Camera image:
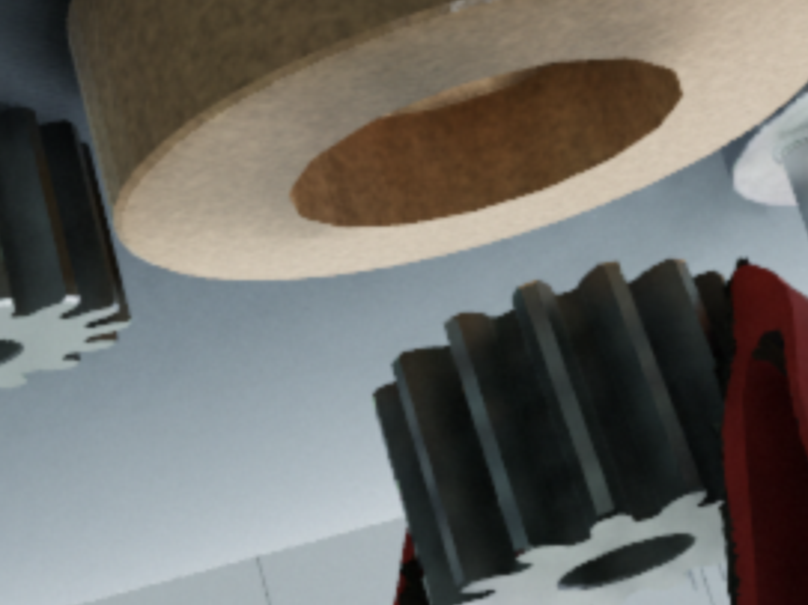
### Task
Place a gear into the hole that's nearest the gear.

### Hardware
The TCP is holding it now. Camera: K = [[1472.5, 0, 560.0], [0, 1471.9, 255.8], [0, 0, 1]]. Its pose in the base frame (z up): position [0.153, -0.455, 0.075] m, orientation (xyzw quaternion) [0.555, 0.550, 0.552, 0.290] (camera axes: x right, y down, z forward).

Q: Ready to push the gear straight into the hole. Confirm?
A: No. Tilt the gear's rear end 12° to the far side, pivoting on its leading end. Then guide it straight in.

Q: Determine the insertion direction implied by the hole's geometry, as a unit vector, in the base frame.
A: [0.00, 0.00, -1.00]

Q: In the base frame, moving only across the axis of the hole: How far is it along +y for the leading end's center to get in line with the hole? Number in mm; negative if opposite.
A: 0

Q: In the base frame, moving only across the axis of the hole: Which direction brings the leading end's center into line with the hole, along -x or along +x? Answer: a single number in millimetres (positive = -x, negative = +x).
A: 0

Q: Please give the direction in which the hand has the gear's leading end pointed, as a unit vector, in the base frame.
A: [0.20, 0.02, -0.98]
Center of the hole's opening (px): (489, 150)
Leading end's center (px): (553, 352)
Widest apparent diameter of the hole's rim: 406 px
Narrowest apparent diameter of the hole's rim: 125 px
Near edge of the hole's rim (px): (468, 82)
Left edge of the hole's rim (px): (293, 210)
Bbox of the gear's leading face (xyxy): [371, 256, 728, 433]
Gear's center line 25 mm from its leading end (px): (625, 560)
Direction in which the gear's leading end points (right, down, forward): [-0.31, -0.86, 0.41]
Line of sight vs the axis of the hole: 72°
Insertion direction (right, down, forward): [-0.29, -0.93, 0.22]
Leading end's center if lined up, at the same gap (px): (551, 352)
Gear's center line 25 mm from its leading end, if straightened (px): (620, 568)
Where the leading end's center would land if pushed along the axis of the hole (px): (491, 150)
